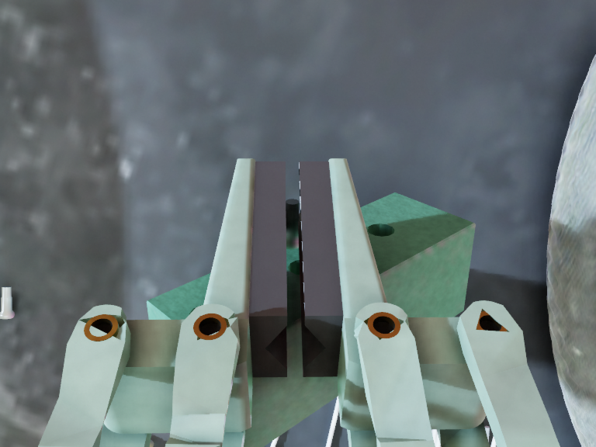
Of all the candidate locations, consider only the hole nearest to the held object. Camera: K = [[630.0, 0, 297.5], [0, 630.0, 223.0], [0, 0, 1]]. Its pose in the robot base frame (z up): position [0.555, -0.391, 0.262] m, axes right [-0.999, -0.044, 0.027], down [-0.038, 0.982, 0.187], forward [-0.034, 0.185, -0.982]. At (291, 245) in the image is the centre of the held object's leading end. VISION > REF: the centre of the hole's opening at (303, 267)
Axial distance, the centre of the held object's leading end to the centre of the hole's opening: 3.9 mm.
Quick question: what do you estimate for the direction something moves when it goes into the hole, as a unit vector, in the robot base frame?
[-0.05, 0.96, -0.28]
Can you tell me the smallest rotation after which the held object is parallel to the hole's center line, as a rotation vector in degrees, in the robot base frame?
[0, 1, 2]
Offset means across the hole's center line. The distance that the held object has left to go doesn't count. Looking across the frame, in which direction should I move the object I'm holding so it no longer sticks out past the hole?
To the right.
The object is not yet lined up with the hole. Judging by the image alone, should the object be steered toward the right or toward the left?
Toward the right
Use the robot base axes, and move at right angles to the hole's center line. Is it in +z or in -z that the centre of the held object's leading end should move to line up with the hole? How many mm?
+z, 5.0 mm
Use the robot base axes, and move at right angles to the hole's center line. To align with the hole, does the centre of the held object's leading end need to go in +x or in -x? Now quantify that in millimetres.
-x, 3.3 mm
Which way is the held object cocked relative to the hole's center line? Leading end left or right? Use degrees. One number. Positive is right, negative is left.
-2
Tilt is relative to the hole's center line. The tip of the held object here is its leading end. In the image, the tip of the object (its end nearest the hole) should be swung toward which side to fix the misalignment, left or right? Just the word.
right
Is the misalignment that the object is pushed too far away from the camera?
Yes
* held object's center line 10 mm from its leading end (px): (292, 213)
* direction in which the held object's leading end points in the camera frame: [-0.03, 0.89, 0.46]
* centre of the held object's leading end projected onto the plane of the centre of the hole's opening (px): (291, 257)
